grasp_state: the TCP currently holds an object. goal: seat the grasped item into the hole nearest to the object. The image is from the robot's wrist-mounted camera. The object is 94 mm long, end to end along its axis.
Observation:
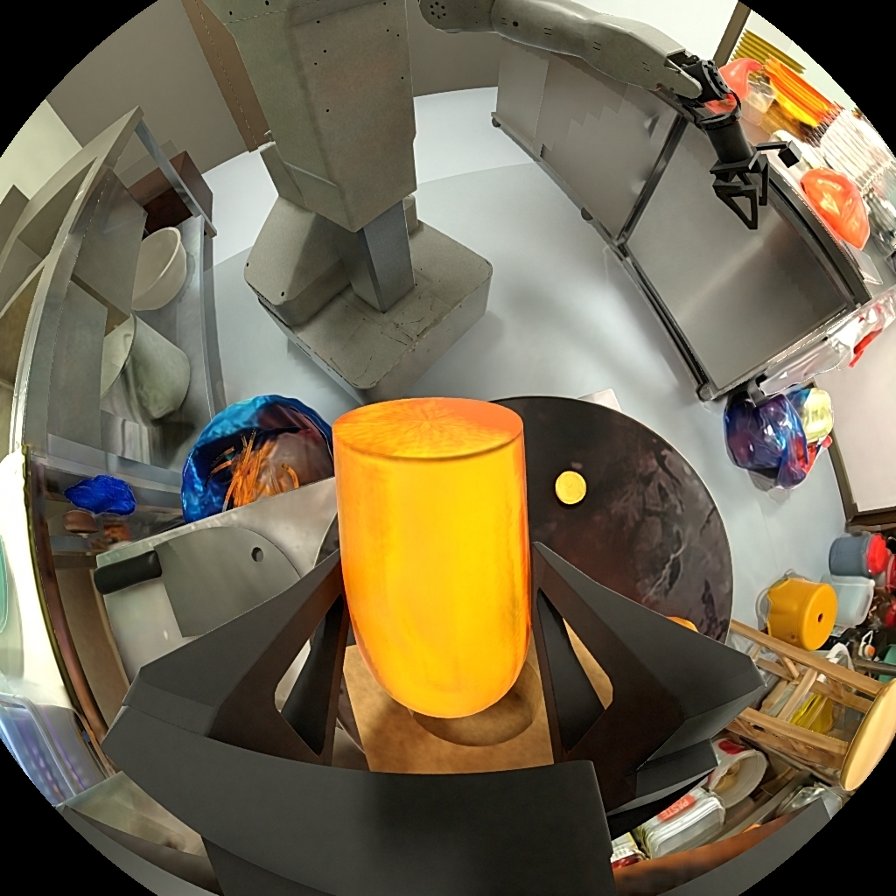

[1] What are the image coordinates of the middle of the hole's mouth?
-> (472, 690)
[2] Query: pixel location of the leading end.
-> (444, 666)
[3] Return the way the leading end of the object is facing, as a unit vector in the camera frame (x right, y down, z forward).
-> [0.04, 0.93, 0.37]
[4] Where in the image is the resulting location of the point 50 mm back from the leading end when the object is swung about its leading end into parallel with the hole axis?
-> (435, 568)
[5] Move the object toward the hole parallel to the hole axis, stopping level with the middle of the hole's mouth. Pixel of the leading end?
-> (448, 707)
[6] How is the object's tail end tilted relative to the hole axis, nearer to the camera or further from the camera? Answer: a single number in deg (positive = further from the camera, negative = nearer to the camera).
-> 0
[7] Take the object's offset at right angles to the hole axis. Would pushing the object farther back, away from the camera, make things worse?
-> No
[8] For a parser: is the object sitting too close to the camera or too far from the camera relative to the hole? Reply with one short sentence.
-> It is too close to the camera.
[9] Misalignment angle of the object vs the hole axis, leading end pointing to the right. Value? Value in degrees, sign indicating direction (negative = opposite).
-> 0
